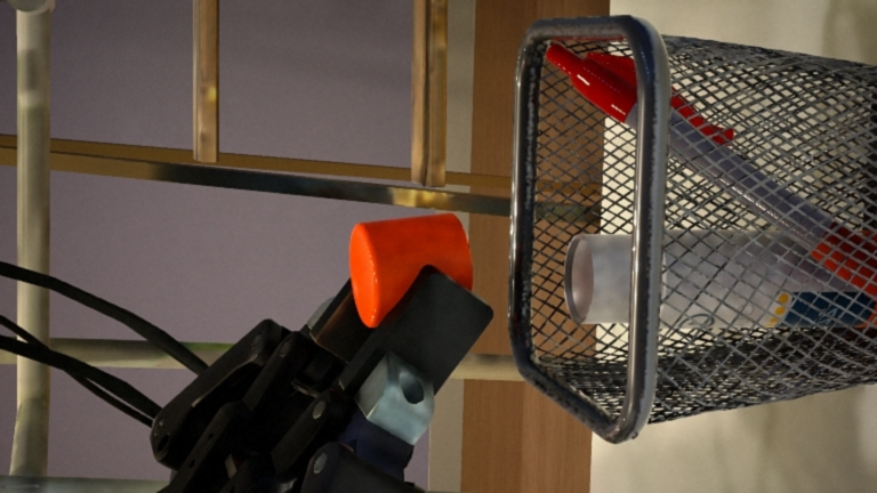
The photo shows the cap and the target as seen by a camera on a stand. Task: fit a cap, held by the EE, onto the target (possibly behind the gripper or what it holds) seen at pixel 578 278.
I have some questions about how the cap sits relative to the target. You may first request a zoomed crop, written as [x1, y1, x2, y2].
[270, 20, 630, 380]
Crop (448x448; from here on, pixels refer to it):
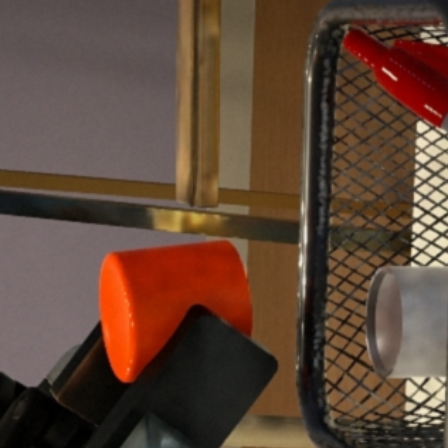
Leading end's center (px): [231, 304]
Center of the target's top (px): [383, 321]
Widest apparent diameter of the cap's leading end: 131 px
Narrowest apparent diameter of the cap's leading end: 39 px
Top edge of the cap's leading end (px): [225, 239]
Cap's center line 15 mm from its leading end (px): [162, 312]
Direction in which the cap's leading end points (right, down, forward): [0.95, -0.10, 0.28]
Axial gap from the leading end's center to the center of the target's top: 33.3 mm
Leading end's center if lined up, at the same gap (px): [231, 322]
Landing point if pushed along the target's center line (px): [383, 304]

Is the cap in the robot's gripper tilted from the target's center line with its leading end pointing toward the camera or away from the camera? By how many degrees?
2° away

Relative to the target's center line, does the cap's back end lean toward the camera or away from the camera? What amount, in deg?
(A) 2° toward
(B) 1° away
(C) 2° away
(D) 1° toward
A

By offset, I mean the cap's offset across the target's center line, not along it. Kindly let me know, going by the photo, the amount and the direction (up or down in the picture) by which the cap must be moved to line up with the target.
Down, 3.8 mm

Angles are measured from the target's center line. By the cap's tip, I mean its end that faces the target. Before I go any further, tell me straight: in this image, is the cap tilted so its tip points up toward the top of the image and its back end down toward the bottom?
Yes

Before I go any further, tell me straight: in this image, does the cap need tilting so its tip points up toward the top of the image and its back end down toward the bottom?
No
